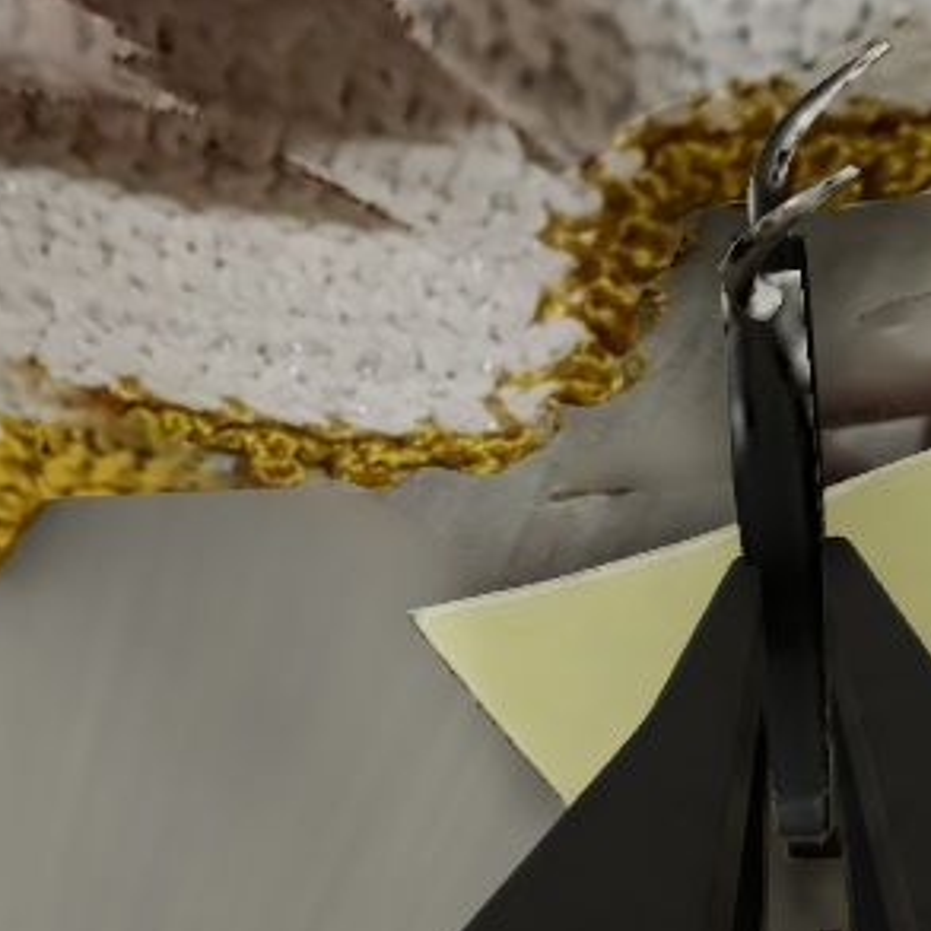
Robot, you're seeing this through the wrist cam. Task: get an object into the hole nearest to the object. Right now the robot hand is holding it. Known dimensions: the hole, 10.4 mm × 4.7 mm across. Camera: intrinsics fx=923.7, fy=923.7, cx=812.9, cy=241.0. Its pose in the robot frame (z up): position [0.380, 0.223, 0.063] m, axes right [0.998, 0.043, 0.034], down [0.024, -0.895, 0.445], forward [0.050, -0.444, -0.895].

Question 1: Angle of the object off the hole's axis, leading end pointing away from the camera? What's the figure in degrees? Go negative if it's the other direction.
+7
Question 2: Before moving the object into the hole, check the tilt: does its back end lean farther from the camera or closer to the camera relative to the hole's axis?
closer
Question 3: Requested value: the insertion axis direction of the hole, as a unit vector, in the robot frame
[0.00, -1.00, 0.00]
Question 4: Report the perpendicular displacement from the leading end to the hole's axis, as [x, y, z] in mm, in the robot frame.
[2.8, 0.0, -0.7]
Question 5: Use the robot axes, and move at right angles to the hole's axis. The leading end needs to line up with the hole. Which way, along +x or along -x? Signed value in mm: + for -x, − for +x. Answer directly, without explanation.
-3
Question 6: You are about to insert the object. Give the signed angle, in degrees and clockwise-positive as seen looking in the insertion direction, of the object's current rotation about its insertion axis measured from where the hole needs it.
+8°
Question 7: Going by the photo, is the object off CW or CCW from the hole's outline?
It's off 8° CW.
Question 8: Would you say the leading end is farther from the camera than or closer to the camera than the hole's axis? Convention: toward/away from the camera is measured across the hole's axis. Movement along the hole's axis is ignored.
closer
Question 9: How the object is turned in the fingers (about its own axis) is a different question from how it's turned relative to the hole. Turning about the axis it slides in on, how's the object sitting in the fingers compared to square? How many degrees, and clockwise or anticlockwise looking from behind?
8 degrees clockwise
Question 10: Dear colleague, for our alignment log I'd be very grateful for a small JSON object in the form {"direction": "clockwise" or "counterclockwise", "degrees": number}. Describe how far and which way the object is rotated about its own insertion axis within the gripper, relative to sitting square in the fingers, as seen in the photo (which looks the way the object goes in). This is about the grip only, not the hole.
{"direction": "clockwise", "degrees": 8}
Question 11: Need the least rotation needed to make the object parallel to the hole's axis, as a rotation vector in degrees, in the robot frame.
[-7, 0, -4]
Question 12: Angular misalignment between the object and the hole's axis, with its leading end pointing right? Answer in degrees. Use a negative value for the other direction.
+3
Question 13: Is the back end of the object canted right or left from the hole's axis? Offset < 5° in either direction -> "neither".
neither
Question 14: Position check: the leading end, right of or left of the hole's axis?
left
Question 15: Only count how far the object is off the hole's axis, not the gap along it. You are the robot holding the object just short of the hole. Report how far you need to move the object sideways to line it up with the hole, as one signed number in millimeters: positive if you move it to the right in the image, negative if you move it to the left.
+3 mm
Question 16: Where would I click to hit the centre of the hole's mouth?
(822, 842)
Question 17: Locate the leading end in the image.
(804, 840)
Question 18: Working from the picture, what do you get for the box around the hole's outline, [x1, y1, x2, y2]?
[788, 826, 856, 859]
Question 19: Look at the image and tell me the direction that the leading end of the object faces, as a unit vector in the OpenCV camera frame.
[0.02, 0.83, 0.55]
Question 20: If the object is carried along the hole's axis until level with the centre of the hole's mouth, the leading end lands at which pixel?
(804, 847)
